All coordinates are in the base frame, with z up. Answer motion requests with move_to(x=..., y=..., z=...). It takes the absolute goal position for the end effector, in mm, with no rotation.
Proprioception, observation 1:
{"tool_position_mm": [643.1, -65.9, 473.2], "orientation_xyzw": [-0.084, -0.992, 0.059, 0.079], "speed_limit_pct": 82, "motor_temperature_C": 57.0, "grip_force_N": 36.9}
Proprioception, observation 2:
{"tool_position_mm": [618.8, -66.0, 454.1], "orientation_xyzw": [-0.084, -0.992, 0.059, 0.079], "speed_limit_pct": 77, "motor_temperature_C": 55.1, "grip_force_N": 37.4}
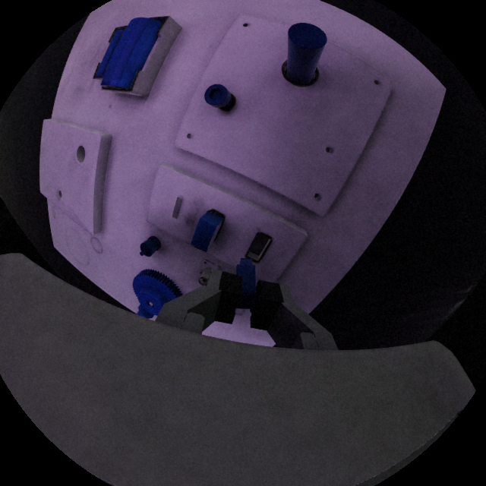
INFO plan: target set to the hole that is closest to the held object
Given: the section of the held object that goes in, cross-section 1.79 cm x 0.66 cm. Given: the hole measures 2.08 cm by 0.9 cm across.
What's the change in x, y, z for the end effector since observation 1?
[-24.3, -0.1, -19.1]
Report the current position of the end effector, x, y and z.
[618.8, -66.0, 454.1]
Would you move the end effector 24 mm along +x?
move_to(x=642.8, y=-66.0, z=454.1)
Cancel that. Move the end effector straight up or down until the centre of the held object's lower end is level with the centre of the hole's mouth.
move_to(x=618.8, y=-66.0, z=423.9)
